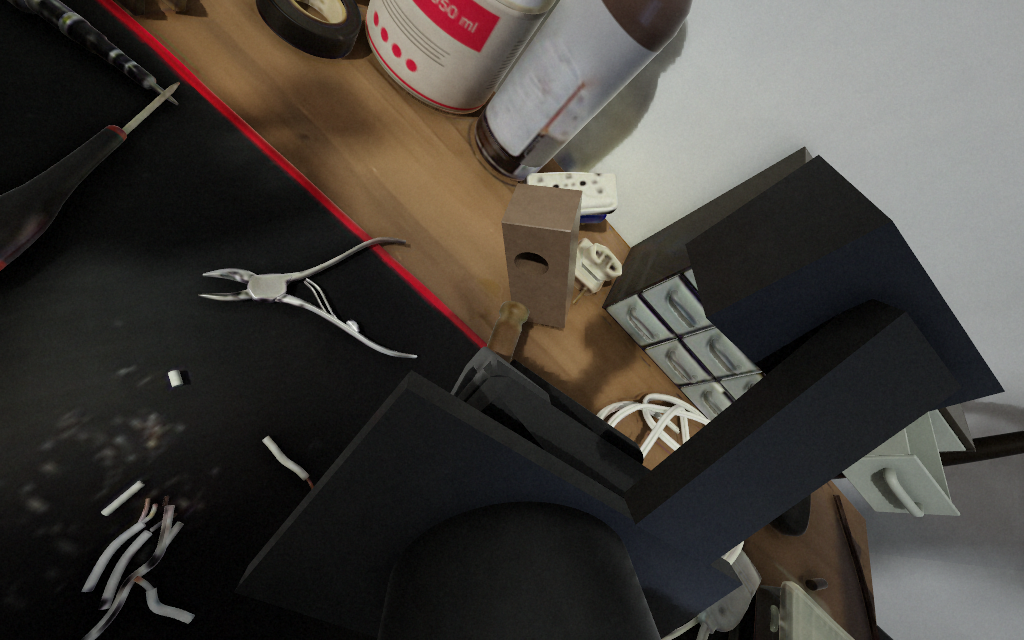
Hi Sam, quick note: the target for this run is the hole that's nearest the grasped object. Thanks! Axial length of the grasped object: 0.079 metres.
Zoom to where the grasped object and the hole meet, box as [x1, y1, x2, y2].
[420, 190, 620, 390]
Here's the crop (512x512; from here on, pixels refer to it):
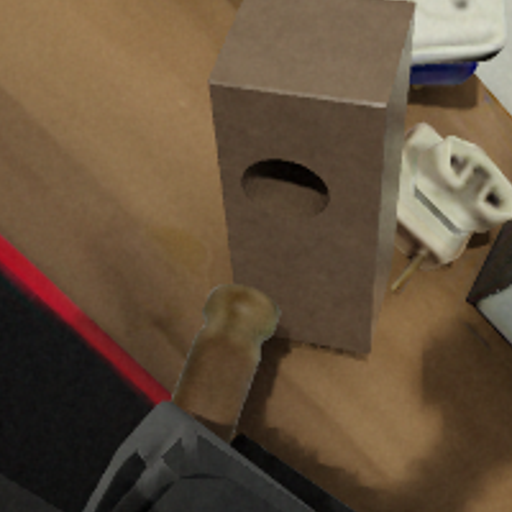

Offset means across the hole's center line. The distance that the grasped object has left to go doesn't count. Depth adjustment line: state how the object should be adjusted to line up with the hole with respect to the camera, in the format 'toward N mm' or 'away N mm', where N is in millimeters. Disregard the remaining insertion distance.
away 2.6 mm

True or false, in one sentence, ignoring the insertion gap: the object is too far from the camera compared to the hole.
False, it is not too far from the camera.

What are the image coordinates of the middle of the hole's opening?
(285, 190)

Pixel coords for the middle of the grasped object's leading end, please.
(245, 301)

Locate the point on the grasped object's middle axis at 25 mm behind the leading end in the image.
(211, 403)

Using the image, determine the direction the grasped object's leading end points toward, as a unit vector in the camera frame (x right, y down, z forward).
[0.27, -0.80, 0.54]

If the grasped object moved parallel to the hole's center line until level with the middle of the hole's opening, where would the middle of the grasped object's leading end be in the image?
(286, 182)

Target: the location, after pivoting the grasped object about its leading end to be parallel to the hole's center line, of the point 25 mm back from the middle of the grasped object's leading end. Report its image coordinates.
(210, 404)
